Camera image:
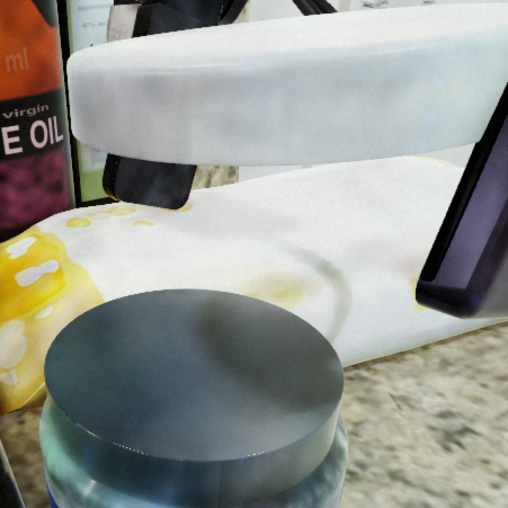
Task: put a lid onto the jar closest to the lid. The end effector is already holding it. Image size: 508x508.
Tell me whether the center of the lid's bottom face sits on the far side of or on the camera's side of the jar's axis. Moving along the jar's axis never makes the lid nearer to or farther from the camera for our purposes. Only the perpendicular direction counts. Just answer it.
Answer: Far side
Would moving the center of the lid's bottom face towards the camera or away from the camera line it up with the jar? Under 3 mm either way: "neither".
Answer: Towards
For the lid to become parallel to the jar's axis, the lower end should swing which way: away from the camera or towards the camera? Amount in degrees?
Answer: Towards, 1°
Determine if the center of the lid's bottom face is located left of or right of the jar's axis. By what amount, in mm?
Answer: Right, 13.1 mm
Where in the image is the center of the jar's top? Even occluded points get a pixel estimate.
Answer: (186, 352)
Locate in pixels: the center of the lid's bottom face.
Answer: (275, 109)
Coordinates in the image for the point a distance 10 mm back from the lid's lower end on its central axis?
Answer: (281, 38)
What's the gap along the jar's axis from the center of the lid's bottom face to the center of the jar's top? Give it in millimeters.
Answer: 44.3 mm
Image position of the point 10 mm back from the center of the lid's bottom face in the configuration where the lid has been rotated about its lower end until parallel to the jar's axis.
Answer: (282, 38)
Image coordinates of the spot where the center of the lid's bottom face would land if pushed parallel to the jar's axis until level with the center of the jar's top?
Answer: (253, 342)
